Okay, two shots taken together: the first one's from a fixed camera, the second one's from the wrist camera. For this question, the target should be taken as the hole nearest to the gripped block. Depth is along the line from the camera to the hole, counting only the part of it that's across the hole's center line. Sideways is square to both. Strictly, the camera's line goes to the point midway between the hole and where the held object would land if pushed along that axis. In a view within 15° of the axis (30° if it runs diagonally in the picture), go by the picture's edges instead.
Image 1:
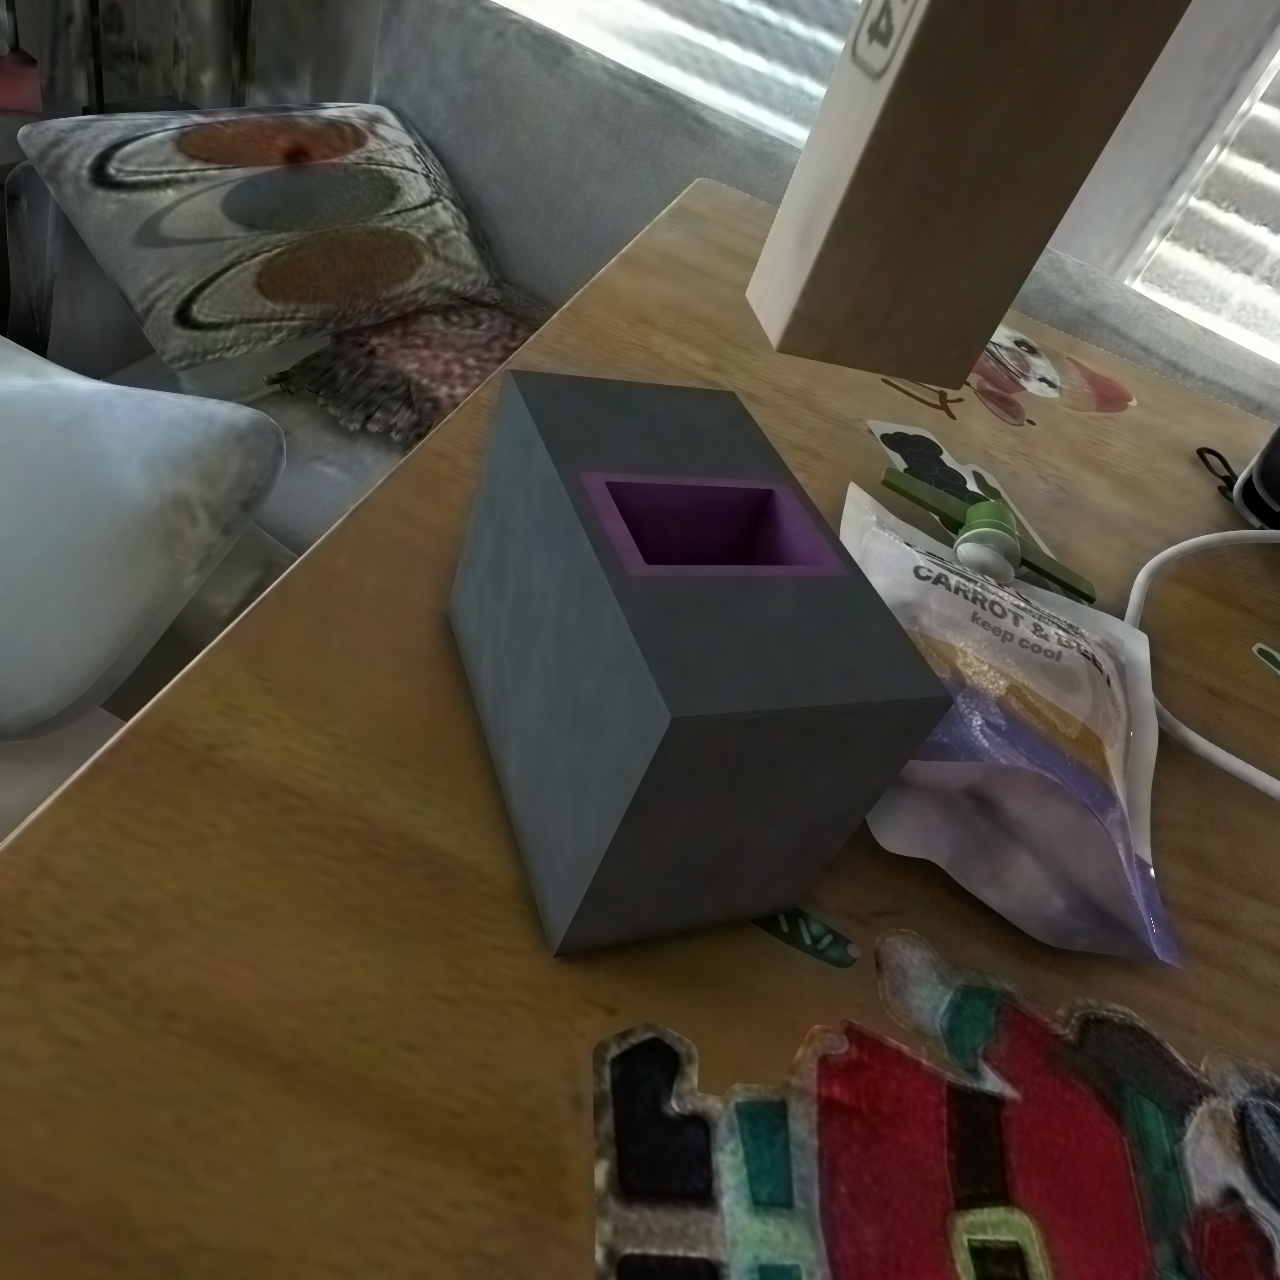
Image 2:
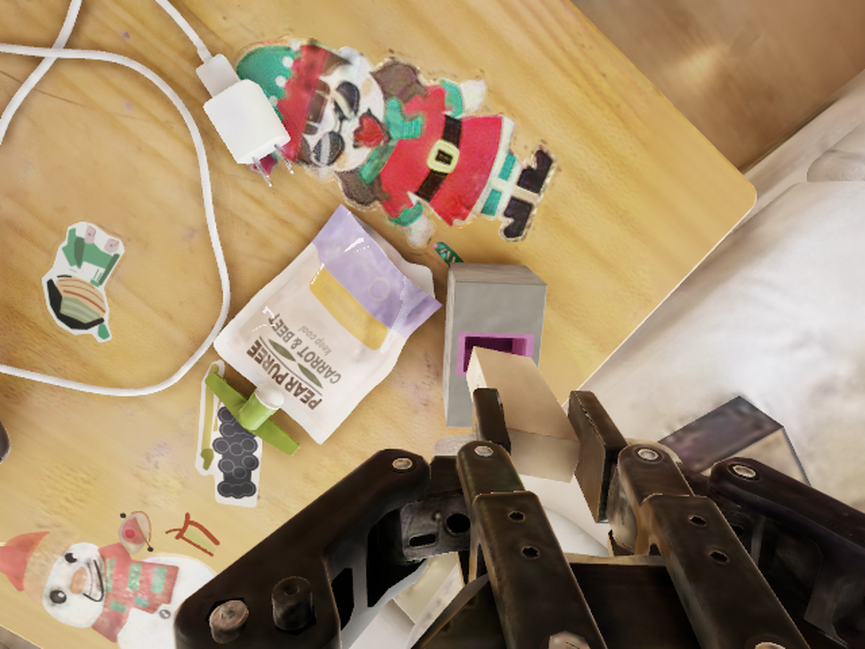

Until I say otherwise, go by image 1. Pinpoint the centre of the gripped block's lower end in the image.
[851, 343]

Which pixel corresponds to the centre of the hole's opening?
[715, 523]

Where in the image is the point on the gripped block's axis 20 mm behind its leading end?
[935, 173]

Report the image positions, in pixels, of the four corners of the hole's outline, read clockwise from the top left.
[603, 481], [773, 489], [825, 565], [646, 564]

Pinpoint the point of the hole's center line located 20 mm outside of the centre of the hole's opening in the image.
[769, 403]

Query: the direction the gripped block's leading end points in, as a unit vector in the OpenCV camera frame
[-0.30, 0.70, 0.65]

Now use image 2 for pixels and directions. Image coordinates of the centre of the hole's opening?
[494, 355]

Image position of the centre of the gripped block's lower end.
[498, 367]

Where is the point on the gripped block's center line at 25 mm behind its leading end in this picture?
[508, 390]

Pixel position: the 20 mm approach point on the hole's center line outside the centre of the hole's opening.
[500, 370]

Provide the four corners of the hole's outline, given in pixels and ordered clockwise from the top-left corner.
[465, 336], [527, 338], [523, 374], [463, 372]

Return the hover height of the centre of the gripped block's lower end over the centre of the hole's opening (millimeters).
32.2

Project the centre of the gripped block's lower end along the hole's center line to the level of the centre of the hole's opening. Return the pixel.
[489, 343]

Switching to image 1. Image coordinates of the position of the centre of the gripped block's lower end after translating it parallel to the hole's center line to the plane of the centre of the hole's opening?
[749, 550]

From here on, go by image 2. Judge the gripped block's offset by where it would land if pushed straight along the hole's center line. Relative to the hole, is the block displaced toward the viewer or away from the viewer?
Toward the viewer

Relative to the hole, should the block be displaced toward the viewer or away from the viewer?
Away from the viewer

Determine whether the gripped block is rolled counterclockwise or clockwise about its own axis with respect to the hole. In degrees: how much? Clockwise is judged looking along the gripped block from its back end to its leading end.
9.6° clockwise

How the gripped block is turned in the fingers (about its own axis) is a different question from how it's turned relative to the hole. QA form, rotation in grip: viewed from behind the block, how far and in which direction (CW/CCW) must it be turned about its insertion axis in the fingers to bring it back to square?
11.0° CCW

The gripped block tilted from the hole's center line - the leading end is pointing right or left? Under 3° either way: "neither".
neither
